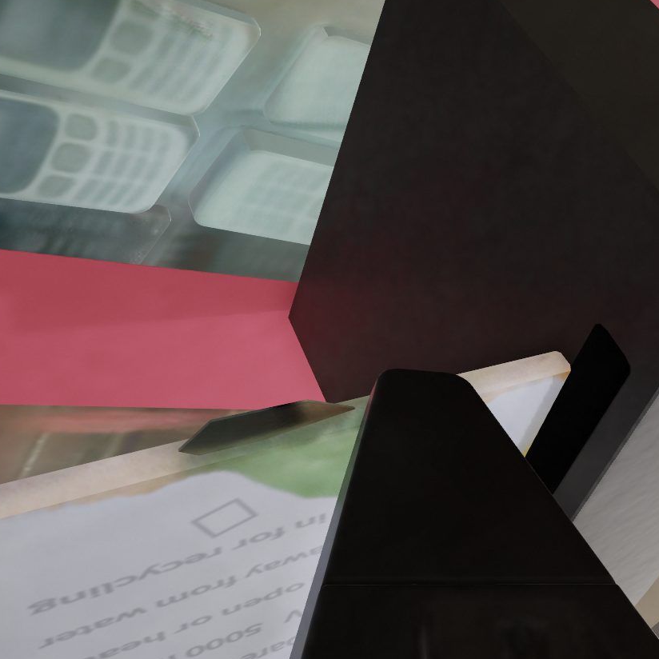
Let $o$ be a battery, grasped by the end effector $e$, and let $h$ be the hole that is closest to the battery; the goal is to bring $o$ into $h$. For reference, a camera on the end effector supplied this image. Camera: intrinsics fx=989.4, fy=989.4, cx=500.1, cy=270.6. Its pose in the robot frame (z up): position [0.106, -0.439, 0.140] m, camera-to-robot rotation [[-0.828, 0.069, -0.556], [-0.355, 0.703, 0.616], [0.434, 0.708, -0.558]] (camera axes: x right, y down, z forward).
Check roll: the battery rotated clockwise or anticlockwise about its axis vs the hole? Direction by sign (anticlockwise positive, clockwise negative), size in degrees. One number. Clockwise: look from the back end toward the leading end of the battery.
1
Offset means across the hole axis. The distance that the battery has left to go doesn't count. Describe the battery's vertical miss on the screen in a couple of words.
Too far up
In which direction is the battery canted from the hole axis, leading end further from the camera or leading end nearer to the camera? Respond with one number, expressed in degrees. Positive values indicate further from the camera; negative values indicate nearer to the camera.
2
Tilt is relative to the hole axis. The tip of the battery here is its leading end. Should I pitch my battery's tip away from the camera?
No.
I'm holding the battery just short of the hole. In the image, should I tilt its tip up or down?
Down
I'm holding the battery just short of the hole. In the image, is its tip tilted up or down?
Up
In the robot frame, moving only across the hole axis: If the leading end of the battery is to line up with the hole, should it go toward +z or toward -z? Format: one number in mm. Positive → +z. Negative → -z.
3.0
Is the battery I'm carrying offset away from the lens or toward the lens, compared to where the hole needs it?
It's offset away from the lens.
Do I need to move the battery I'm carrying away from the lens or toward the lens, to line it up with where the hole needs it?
I need to move it toward the lens.
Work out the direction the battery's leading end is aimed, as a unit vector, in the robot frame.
[-1.00, -0.01, -0.08]
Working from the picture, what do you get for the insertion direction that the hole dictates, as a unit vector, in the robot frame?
[-1.00, 0.00, 0.00]
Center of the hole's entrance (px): x=526, y=491
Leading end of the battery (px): x=497, y=492
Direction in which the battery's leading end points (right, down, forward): [0.79, -0.13, 0.59]
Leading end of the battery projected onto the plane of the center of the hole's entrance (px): x=506, y=490
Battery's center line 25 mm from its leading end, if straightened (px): x=347, y=527
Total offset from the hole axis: 5.3 mm
